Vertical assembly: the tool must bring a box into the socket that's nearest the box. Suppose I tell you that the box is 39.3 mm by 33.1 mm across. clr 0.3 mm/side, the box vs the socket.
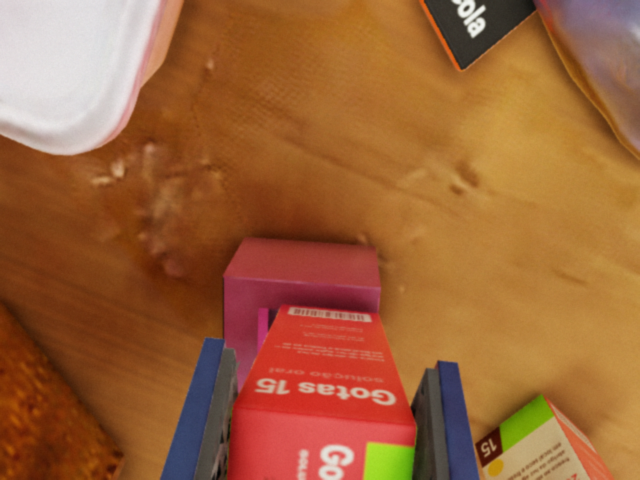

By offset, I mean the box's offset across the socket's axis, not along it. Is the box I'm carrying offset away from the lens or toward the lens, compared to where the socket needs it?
It's offset toward the lens.

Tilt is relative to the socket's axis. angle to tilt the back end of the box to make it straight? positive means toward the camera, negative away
-14°

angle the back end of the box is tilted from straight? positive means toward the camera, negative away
+14°

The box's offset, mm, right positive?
7.2 mm
